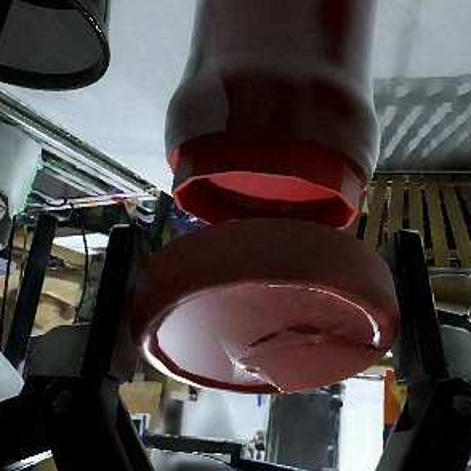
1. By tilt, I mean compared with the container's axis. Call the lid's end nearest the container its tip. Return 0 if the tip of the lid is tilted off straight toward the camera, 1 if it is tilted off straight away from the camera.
1
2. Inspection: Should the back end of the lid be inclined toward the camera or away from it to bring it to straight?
The back end should be inclined 22° away from the camera.
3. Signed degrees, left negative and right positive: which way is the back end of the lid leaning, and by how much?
+5°
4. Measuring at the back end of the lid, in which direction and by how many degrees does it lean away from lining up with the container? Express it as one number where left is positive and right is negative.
-5°
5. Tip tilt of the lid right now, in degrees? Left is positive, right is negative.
+5°
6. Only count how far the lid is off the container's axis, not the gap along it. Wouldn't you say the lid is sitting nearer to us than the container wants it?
Yes
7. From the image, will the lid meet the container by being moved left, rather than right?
Yes
